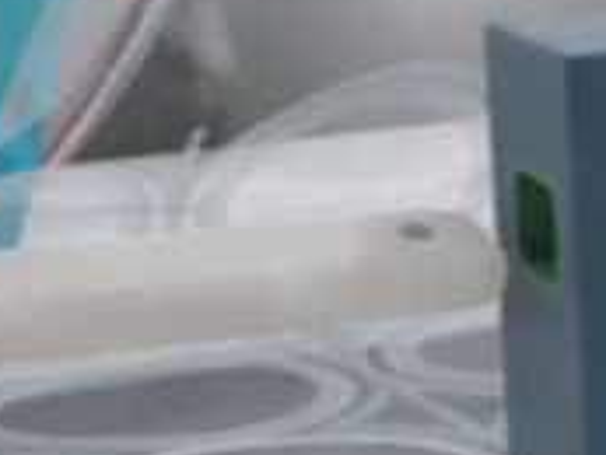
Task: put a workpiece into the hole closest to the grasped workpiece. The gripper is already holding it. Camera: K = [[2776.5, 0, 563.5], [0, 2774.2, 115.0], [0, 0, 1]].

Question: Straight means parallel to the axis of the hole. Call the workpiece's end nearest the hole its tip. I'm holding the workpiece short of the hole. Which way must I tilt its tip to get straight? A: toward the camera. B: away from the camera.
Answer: A
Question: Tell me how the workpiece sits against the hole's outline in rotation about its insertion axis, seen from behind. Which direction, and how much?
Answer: Clockwise, 15 degrees
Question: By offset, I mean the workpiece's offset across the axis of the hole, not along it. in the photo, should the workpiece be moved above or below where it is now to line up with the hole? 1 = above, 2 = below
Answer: 1
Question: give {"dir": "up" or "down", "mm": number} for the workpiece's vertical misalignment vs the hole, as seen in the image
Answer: {"dir": "down", "mm": 2.1}
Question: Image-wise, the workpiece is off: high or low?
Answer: Low
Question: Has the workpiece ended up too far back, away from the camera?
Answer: Yes
